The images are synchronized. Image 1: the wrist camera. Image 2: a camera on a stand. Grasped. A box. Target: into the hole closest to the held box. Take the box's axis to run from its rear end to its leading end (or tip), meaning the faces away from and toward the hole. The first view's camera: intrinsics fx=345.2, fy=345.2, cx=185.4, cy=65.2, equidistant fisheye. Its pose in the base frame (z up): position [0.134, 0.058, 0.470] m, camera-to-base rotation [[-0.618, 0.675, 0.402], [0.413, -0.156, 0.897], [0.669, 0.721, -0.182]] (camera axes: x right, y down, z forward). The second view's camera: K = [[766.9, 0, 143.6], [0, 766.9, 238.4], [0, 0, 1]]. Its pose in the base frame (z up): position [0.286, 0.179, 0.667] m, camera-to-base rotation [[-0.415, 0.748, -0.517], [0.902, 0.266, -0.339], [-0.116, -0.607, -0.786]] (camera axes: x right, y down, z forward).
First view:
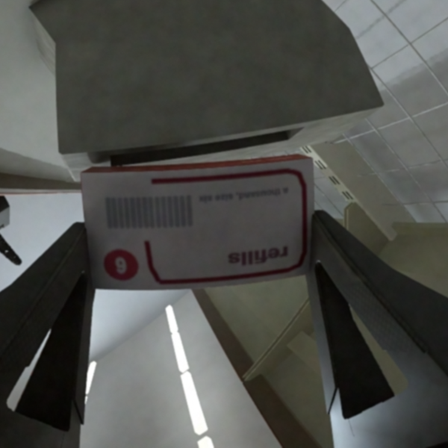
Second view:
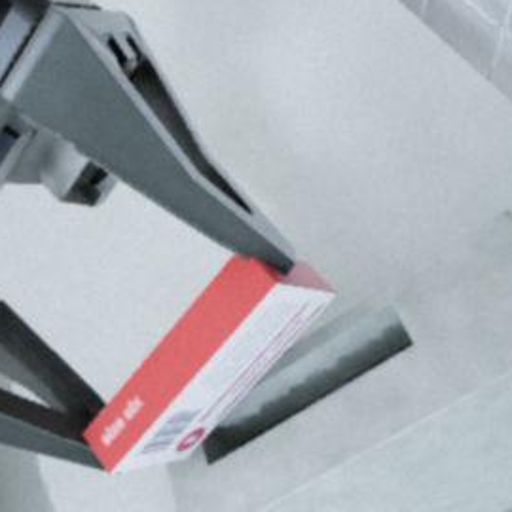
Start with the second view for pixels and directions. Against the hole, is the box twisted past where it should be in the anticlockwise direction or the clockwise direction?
anticlockwise

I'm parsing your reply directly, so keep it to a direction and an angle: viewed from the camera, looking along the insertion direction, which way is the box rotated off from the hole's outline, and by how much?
counterclockwise 13°

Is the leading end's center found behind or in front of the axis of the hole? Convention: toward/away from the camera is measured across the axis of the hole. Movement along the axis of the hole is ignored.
behind

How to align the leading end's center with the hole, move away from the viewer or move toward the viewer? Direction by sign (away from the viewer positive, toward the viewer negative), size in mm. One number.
-13.8

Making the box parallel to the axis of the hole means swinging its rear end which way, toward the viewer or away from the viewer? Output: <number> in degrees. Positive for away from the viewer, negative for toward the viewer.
16

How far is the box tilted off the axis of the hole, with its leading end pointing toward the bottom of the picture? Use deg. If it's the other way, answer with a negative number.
-14

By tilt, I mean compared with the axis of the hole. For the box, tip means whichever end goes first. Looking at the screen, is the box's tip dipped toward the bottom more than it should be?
No

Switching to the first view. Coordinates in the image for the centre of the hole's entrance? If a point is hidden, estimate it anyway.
[211, 148]

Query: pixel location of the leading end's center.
[197, 165]

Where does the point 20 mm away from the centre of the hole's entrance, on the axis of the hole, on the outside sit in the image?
[225, 207]

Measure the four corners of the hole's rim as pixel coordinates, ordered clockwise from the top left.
[109, 155], [305, 126], [288, 139], [110, 166]

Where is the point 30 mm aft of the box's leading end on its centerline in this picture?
[202, 261]

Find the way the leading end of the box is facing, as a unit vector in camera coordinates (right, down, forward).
[-0.06, -0.99, 0.16]

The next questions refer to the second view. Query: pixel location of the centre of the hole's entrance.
[296, 387]

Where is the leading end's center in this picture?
[243, 362]

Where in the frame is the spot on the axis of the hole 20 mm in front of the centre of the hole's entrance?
[255, 362]

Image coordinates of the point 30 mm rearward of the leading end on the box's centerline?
[186, 363]

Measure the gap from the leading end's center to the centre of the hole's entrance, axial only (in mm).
7.4 mm

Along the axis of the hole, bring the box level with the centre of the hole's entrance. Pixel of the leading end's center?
[258, 371]

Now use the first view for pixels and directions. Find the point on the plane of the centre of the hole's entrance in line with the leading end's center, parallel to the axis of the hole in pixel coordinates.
[192, 141]

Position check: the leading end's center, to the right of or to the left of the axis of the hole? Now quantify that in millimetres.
left, 5.5 mm
